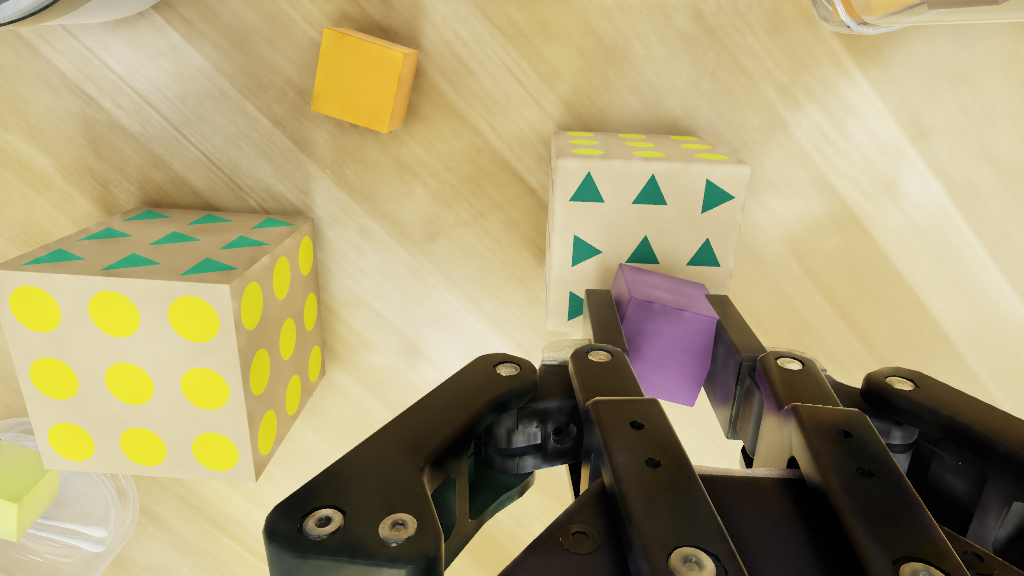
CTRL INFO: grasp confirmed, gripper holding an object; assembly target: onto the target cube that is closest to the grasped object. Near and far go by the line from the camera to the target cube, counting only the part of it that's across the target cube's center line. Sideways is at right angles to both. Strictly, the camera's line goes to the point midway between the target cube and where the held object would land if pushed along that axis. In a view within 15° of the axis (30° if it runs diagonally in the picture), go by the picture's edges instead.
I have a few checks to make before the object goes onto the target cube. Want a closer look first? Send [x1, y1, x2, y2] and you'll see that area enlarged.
[400, 20, 890, 510]
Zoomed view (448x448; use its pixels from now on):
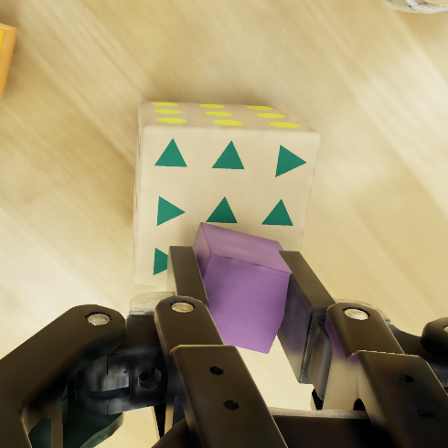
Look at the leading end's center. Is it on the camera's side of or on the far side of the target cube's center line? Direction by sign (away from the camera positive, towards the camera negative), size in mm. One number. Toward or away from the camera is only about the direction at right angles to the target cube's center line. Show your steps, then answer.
Leading end at [226, 267], target cube at [222, 213]
Gap along the axis ≈ 7.2 mm
Pushed straight on, it lands at [222, 258]
Its miss has a component of 41.3 px away from the camera
Scale that way ≈ 2.86 px/mm
Offset = 41.3 / 2.86 = 14.4 mm
Answer: 14.4
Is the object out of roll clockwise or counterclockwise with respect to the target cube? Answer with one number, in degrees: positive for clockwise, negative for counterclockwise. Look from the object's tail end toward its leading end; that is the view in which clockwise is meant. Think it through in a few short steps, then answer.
Across its leading end, its midline runs from [187, 258] to [264, 277]
Matched to the target cube, that would run from [186, 265] to [266, 269]
So it's rolled about 12° clockwise
Answer: 12
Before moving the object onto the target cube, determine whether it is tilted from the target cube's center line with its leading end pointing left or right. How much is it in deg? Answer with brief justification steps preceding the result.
Leading end at [226, 267]
20 mm back along its center line: [237, 297]
If it were straight, that would be at [238, 297]
The difference has a component of 0.4 px left
At about 3.61 px/mm, that's 0.4 / 3.61 = 0.1 mm
Its tail end leans asin(0.1 / 20) = 0° that way
Answer: 0 degrees
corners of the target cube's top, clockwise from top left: [143, 125], [323, 132], [294, 293], [133, 285]
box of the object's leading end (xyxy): [175, 221, 279, 311]
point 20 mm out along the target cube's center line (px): [233, 236]
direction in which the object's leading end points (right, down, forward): [0.05, -0.37, 0.93]
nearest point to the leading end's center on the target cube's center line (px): [226, 221]
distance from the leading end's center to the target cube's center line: 15.5 mm
